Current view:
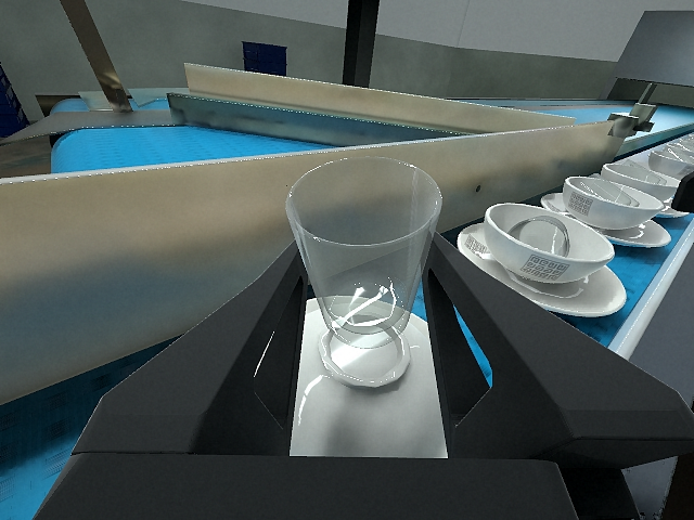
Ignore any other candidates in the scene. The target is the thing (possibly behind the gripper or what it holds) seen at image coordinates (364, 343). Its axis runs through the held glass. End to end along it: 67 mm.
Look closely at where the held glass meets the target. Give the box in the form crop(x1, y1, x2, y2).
crop(190, 90, 500, 400)
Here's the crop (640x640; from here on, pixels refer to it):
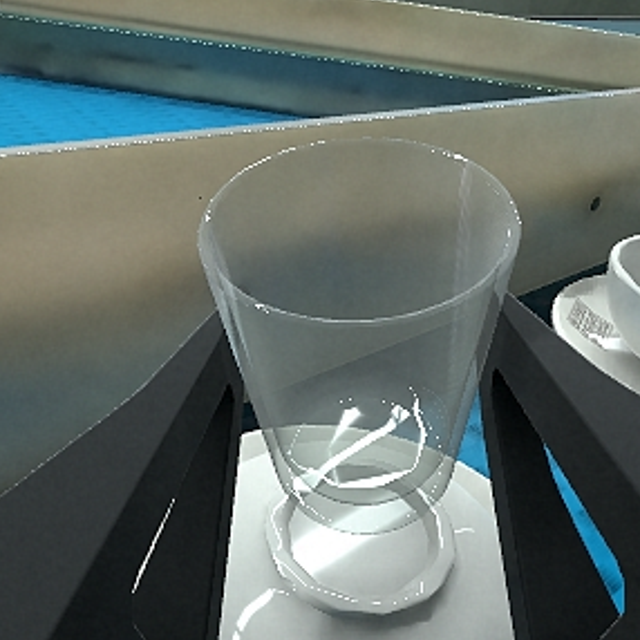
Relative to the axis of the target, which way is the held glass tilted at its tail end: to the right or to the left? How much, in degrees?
left, 7°
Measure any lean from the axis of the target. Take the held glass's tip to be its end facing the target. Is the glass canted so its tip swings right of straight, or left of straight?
Right
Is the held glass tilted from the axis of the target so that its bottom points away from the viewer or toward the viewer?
away
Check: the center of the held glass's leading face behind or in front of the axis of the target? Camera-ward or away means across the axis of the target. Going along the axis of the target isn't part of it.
behind
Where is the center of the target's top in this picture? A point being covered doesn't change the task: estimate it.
[360, 524]
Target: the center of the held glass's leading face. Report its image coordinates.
[363, 457]
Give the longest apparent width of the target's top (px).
194 px
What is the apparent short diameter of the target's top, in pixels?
155 px
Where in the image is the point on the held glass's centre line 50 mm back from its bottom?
[359, 296]
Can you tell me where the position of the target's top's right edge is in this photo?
[457, 546]
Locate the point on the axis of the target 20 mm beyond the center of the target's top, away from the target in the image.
[373, 465]
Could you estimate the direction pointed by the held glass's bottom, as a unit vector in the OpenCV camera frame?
[0.06, 0.68, 0.73]
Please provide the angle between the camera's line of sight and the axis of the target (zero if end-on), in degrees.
39°
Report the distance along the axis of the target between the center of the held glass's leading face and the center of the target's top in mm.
15.9 mm
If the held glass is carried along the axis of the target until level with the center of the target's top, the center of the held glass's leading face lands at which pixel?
[354, 503]
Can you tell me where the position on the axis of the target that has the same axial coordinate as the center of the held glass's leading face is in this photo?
[370, 478]
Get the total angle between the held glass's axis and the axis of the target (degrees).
15°
